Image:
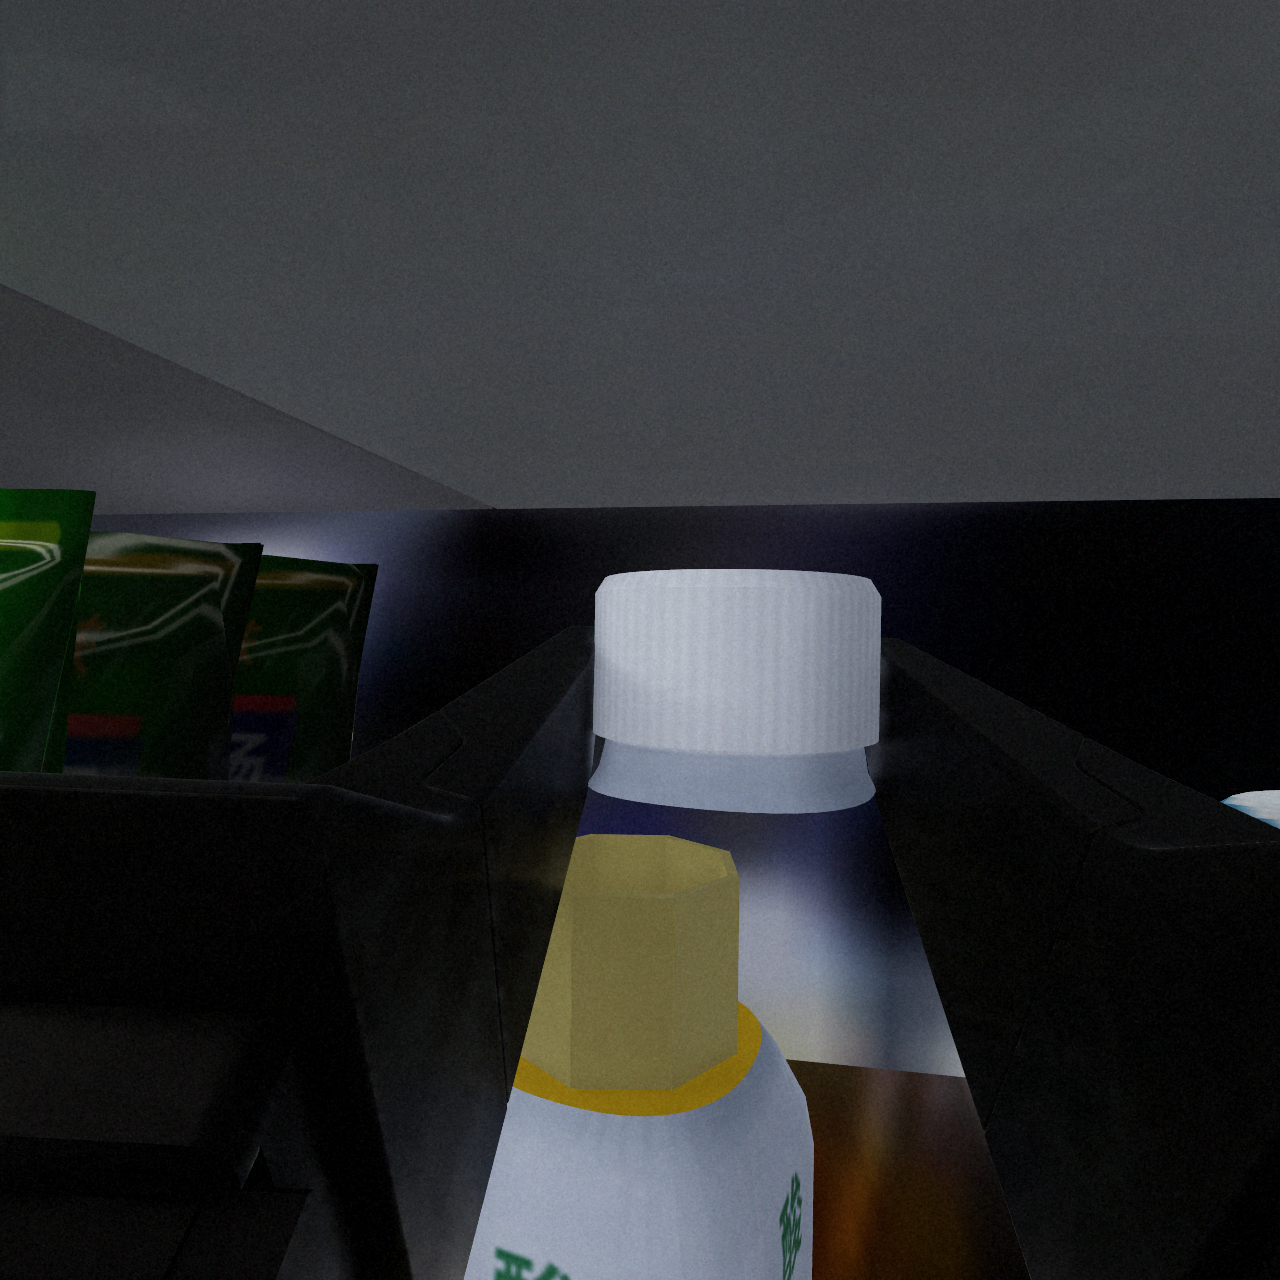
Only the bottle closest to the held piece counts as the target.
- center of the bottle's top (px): (627, 861)
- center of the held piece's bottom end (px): (731, 782)
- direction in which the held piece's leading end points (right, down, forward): [-0.02, 1.00, 0.00]
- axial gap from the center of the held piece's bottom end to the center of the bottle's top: 11.7 mm
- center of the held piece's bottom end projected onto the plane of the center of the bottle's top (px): (730, 870)
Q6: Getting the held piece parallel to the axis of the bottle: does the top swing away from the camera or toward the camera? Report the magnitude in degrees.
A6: 1° toward
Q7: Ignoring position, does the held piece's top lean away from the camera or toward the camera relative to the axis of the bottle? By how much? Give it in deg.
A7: 1° away
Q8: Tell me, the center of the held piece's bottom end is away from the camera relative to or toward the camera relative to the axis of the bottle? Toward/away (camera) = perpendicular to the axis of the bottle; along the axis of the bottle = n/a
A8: toward
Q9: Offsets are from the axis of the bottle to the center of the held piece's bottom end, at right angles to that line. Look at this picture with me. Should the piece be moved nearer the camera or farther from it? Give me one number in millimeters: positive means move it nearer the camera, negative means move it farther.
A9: -2.9 mm
